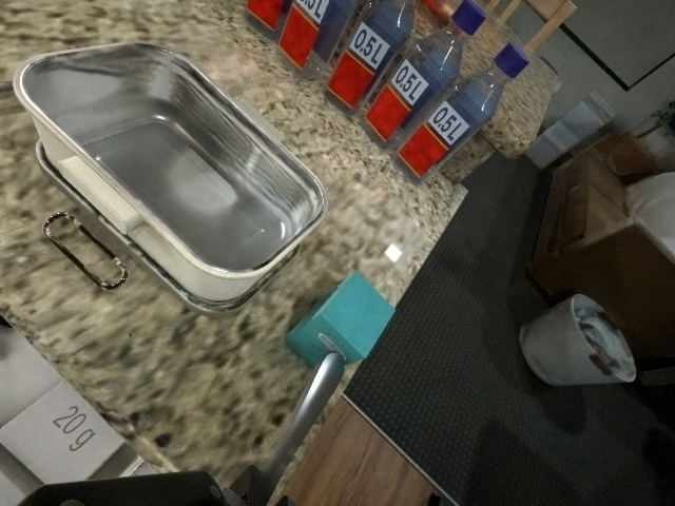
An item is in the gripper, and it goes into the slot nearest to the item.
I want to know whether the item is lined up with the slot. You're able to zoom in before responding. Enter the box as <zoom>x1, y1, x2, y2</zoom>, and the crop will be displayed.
<zoom>230, 280, 390, 440</zoom>
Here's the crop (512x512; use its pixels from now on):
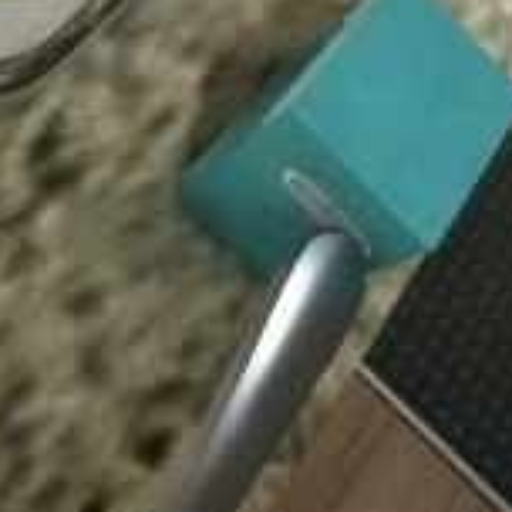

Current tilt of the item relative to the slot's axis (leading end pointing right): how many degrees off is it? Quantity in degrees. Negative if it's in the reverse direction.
-3

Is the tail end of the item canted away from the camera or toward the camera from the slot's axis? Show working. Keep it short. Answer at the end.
If it were straight, the item would be seen about 62° from end-on
It's seen about 49° from end-on
Its tail end leans 62 - 49 = 13° toward the camera, so its leading end points away from the camera
Answer: Toward
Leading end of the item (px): (348, 236)
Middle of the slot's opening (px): (326, 213)
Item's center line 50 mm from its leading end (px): (234, 433)
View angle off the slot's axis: 62°
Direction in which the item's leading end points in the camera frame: [0.40, -0.41, 0.82]
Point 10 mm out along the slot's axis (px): (300, 248)
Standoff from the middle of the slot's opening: 1.2 mm
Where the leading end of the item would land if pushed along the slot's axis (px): (351, 232)
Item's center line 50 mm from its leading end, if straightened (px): (203, 446)
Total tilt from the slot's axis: 14°
